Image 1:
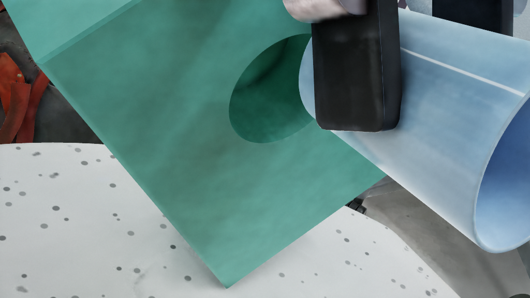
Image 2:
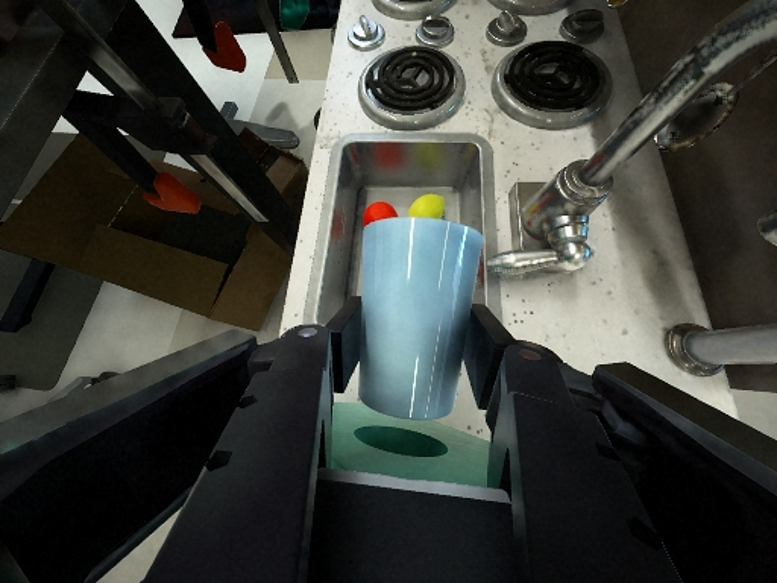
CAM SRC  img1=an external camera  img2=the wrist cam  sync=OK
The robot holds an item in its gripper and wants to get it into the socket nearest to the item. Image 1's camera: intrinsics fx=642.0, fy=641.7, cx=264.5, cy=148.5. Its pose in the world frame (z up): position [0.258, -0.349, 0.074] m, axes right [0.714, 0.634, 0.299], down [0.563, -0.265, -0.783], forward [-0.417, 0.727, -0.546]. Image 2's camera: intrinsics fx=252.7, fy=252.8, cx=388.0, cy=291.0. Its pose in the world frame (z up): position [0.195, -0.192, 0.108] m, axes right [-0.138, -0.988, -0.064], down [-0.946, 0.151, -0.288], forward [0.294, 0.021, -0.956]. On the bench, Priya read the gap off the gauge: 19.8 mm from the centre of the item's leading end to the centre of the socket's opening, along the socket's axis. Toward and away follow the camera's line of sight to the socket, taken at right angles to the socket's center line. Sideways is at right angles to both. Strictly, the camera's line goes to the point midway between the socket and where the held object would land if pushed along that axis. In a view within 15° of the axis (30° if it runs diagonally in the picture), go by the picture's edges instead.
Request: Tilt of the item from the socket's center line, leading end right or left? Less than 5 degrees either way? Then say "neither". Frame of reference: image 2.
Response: neither
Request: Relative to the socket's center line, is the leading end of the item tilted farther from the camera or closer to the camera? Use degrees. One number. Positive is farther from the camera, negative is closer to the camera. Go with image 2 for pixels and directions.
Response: 12.8
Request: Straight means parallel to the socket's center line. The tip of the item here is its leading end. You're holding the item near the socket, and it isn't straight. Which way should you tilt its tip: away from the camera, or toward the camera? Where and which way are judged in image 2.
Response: toward
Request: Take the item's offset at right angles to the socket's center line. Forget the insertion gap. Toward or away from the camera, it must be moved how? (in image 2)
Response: Away from the camera
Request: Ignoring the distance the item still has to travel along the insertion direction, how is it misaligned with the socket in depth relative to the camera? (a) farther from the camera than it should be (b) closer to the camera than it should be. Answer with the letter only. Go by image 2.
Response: b
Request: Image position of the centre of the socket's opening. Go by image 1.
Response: (286, 91)
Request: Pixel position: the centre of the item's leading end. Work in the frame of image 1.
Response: (347, 62)
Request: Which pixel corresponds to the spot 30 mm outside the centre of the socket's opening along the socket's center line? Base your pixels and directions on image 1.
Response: (338, 146)
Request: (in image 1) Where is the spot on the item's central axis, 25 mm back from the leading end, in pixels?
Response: (410, 93)
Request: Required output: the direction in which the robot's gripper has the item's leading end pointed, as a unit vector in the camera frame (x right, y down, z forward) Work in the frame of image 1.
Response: [-0.58, -0.42, 0.70]
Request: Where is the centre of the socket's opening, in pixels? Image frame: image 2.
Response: (400, 439)
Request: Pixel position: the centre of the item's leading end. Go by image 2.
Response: (405, 399)
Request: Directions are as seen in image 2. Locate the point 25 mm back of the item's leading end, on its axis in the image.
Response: (411, 337)
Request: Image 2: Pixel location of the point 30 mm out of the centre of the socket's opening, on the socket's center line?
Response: (408, 372)
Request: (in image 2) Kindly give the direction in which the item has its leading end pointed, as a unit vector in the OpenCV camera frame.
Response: [-0.11, 0.99, -0.06]
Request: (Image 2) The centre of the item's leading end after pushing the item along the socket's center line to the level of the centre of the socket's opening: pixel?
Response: (398, 455)
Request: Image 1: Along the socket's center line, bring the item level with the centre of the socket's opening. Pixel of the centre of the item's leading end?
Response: (310, 29)
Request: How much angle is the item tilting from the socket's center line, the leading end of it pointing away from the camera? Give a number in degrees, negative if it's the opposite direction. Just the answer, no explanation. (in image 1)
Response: 6.1
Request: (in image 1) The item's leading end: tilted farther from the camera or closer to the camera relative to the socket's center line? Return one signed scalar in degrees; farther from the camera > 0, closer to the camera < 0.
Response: 6.1
